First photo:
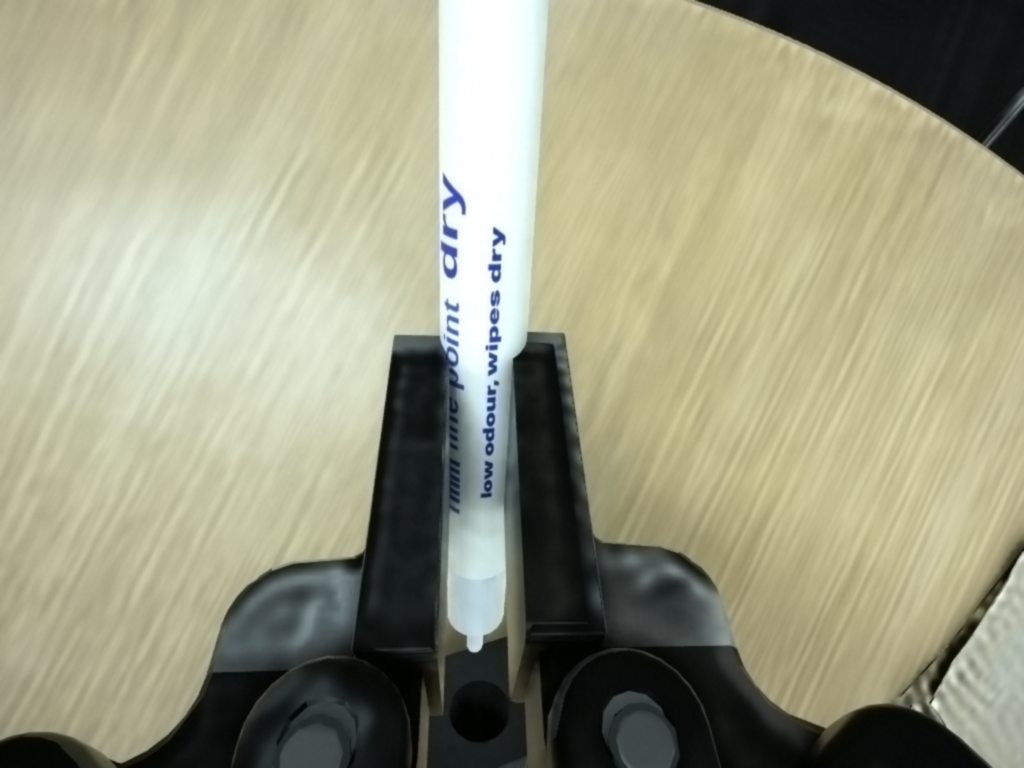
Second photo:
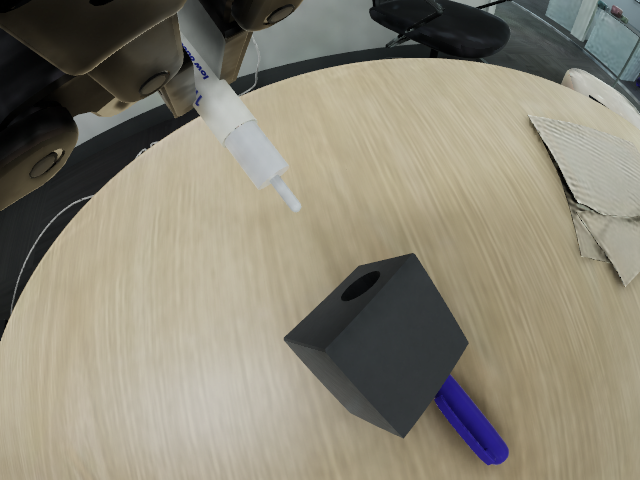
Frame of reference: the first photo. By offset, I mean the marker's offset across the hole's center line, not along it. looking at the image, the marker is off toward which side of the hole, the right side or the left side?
the left side
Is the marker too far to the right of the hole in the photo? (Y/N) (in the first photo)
N
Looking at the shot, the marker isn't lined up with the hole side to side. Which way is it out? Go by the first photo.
Left
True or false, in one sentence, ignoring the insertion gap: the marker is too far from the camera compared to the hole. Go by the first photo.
False, it is not too far from the camera.
